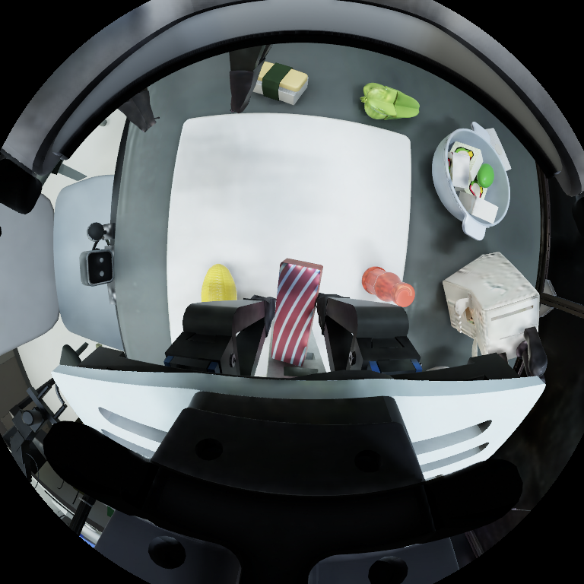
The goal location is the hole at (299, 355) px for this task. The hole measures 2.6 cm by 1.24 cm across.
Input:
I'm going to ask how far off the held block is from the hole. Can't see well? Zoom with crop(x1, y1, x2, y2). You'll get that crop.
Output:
crop(220, 240, 370, 390)
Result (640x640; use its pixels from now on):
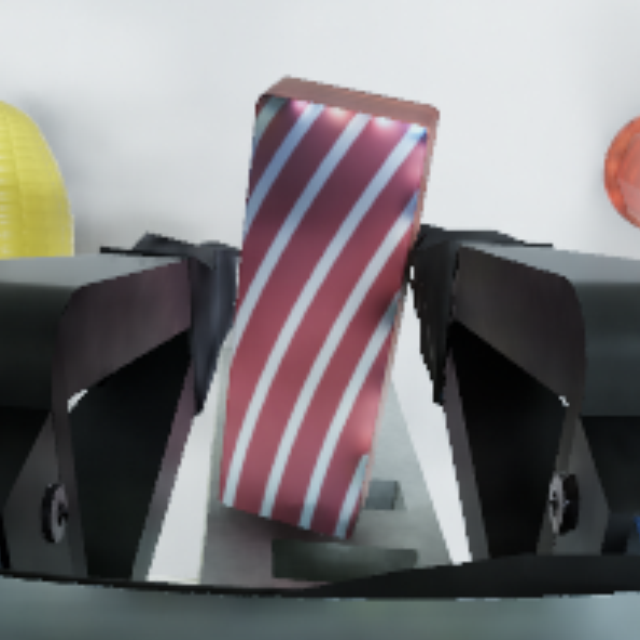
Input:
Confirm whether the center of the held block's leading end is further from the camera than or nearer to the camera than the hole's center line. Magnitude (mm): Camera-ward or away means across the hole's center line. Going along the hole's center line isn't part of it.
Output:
12.0 mm nearer
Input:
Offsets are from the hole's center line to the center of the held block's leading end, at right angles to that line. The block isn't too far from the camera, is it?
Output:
No, it isn't.
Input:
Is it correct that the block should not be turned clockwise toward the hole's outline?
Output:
Yes
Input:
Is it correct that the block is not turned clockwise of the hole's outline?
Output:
No
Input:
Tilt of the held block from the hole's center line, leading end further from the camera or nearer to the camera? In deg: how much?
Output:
12° further
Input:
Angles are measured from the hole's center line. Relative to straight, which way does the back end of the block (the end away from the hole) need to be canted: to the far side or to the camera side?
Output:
Far side
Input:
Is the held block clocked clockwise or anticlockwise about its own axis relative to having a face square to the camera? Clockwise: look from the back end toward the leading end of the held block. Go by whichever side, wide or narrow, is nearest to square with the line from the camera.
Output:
clockwise
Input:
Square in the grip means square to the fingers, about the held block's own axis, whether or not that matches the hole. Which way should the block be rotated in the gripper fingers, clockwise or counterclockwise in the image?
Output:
Counterclockwise
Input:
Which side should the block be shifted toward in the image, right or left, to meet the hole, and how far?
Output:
Right, 8.0 mm
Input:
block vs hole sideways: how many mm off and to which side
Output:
8.0 mm, left
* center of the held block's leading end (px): [292, 504]
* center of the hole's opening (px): [337, 490]
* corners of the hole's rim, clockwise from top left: [270, 469], [398, 480], [407, 511], [270, 500]
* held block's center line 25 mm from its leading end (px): [308, 392]
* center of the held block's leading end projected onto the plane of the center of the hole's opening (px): [290, 515]
